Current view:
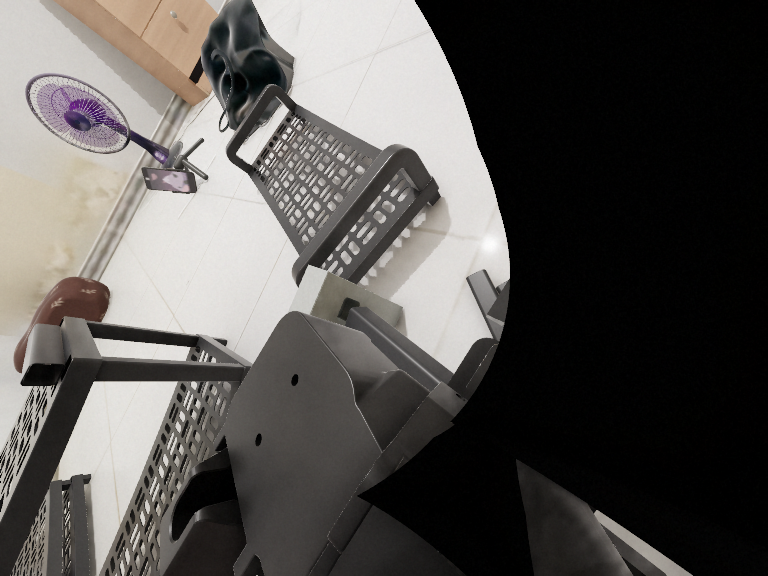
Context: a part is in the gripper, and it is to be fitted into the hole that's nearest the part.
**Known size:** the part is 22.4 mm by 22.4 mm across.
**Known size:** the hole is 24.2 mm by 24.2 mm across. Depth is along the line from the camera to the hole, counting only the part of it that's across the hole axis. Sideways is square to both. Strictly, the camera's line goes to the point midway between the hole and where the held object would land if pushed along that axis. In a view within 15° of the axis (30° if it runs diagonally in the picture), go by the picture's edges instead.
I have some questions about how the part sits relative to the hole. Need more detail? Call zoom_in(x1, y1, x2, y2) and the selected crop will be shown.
zoom_in(310, 250, 440, 380)
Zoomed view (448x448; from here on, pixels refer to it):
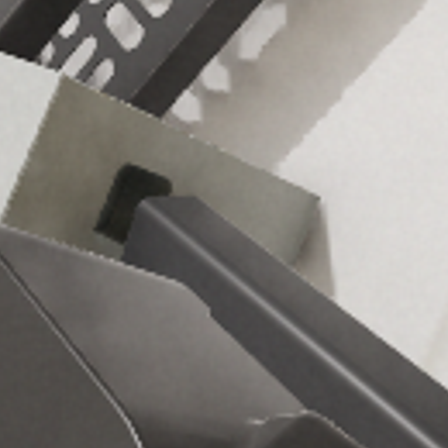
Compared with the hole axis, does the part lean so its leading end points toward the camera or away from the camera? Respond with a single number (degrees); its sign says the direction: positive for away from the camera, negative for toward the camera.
+2.4
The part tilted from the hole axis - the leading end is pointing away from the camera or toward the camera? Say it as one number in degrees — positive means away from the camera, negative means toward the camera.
+2.4
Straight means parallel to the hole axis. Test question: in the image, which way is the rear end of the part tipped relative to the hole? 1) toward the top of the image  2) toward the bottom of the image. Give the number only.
2
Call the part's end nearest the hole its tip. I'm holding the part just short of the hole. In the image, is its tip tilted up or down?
Up
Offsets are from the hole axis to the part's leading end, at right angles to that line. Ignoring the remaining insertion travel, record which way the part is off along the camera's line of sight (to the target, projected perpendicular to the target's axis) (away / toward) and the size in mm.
Toward, 2 mm
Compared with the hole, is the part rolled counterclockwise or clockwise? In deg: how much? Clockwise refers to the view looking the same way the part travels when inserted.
counterclockwise, 17.8 degrees
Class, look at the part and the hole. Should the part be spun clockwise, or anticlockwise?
clockwise
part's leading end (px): (160, 230)
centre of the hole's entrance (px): (134, 209)
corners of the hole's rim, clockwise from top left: (122, 159), (175, 180), (144, 255), (89, 240)
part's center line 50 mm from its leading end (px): (277, 330)
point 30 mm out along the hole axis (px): (208, 242)
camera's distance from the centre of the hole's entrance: 25.5 cm
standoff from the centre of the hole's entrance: 14 mm
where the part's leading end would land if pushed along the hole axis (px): (125, 214)
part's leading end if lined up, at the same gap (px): (168, 224)
